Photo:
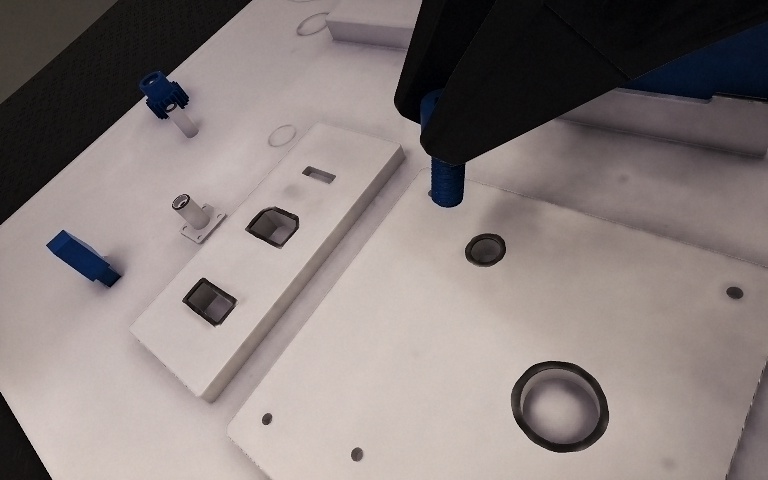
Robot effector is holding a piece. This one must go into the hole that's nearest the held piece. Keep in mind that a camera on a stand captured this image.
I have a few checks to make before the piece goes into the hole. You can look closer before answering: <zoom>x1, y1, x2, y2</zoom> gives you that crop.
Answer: <zoom>390, 130, 590, 330</zoom>
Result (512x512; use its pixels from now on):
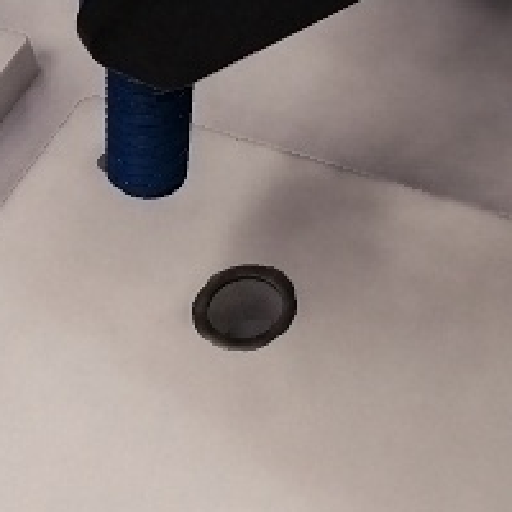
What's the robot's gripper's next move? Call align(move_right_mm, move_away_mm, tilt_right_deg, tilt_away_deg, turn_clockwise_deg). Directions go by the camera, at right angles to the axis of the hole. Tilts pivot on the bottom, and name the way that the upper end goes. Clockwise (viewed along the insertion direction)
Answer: align(6.0, 1.8, -14, -4, 0)
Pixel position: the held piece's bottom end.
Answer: (146, 173)
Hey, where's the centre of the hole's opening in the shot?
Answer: (244, 306)
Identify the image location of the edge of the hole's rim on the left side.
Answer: (207, 317)
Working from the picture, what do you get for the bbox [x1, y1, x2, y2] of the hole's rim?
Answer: [207, 276, 282, 338]
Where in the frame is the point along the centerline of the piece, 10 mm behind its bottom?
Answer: (149, 95)
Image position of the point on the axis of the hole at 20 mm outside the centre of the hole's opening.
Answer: (217, 204)
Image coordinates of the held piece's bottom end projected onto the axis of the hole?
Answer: (200, 142)
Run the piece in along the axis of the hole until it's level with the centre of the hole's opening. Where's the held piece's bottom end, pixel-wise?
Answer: (198, 332)
